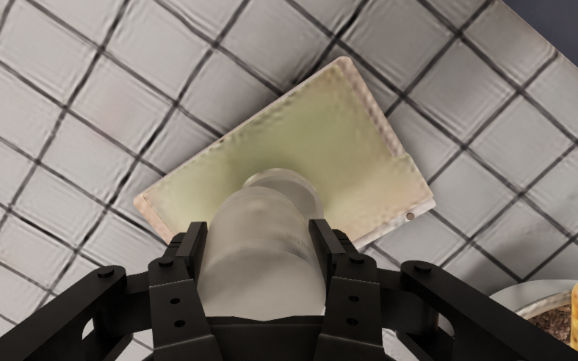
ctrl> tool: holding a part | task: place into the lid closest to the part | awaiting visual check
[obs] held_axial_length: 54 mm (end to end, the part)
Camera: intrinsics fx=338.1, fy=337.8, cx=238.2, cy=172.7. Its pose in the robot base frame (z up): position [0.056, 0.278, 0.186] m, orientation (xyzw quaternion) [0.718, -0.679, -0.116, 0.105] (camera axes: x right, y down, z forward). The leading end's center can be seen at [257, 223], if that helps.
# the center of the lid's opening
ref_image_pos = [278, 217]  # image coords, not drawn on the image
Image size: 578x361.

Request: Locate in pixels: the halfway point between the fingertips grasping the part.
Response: [258, 243]
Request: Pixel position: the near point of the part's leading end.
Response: [251, 186]
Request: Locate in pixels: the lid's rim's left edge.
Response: [238, 222]
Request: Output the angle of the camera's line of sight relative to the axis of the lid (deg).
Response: 26
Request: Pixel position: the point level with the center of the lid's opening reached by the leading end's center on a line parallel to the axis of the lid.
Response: [256, 219]
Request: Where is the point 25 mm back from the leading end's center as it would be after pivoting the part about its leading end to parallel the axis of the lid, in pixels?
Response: [258, 249]
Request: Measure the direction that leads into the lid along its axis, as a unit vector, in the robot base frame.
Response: [0.00, 0.00, -1.00]
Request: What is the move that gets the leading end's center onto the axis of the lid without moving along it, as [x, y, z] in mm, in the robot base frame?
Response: [1.5, -11.3, 0.0]
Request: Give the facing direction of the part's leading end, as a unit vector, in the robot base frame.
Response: [0.08, 0.00, -1.00]
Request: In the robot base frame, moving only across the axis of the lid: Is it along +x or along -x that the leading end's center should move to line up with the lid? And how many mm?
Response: 1.5 mm +x
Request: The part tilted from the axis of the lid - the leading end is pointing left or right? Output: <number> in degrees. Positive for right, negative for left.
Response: 1
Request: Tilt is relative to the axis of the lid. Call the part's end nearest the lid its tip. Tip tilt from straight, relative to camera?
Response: 5° toward the camera.
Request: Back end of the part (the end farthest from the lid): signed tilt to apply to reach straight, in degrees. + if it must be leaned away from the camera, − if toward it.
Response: -5°
